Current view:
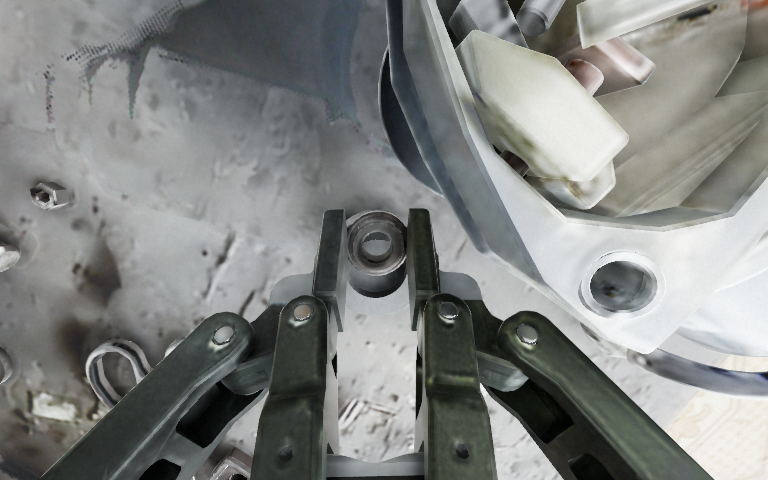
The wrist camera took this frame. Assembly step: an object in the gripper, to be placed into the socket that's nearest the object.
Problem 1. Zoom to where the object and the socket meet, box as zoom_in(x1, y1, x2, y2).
zoom_in(290, 140, 490, 340)
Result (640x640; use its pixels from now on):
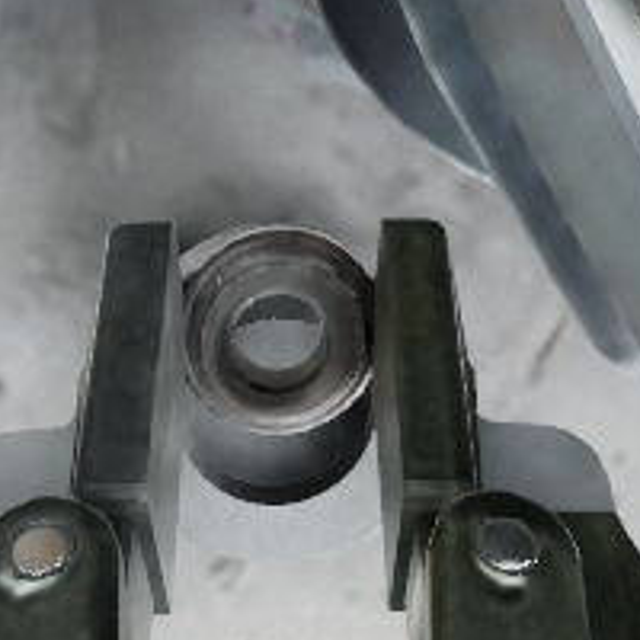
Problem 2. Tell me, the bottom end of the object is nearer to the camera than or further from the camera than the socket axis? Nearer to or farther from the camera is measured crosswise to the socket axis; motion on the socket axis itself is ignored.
Nearer
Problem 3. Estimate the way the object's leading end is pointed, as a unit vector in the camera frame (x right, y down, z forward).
[-0.02, -0.18, 0.98]
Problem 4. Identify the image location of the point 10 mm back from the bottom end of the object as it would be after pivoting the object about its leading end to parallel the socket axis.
x=279, y=348
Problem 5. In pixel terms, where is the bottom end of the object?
x=279, y=325
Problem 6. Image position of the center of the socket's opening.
x=277, y=414
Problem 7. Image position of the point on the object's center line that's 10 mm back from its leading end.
x=279, y=341
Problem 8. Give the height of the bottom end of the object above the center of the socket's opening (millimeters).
2.1 mm
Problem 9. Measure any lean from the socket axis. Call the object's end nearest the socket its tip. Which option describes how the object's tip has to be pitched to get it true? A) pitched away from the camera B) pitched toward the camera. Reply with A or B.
B
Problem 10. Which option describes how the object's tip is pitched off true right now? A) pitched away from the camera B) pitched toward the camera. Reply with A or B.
A
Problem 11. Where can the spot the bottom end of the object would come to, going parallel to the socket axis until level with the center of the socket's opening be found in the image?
x=279, y=321
